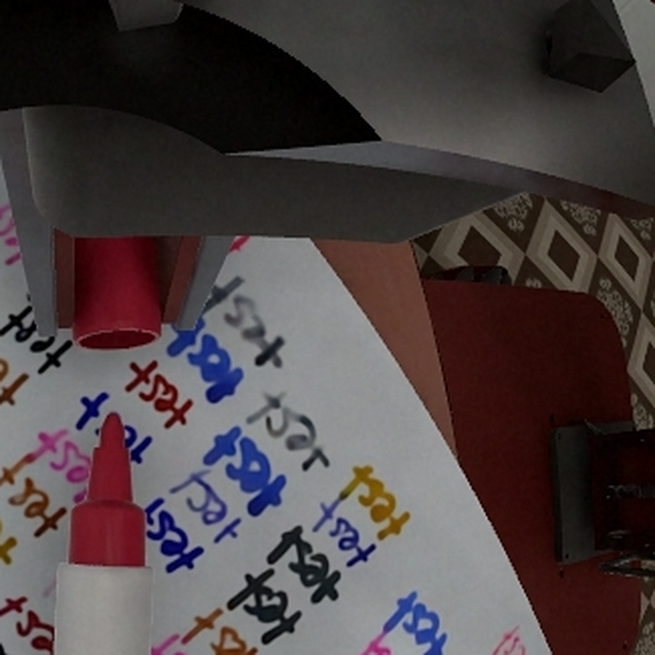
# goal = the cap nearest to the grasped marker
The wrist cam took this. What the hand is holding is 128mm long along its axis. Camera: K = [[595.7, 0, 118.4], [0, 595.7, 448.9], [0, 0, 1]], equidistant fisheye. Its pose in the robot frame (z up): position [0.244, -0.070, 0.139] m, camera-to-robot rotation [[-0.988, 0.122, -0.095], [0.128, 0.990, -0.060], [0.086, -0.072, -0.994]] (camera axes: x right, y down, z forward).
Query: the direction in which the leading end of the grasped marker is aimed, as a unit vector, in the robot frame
[-0.18, -0.98, -0.09]

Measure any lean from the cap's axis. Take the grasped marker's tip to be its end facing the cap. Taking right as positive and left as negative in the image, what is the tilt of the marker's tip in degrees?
6.7°

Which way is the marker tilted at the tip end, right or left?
Right

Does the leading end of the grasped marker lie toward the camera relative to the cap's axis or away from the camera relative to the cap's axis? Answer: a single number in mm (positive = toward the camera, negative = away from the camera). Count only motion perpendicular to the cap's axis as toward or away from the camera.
2

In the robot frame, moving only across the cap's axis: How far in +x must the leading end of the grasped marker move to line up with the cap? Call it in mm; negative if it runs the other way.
-2

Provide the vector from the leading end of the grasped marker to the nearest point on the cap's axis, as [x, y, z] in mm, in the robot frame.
[-1.8, 0.1, -1.4]

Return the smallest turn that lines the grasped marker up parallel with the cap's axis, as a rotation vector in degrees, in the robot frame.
[-5, 0, 7]
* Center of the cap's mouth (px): [117, 340]
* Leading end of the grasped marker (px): [113, 411]
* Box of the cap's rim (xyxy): [78, 330, 155, 349]
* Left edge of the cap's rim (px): [78, 343]
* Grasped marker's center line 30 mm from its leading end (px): [105, 583]
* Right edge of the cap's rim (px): [155, 337]
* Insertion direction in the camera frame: [-0.07, -1.00, 0.06]
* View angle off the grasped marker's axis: 77.1°
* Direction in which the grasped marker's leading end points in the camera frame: [0.05, -0.99, 0.16]
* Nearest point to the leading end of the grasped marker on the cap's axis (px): [122, 411]
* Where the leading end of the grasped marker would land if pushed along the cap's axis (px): [108, 339]
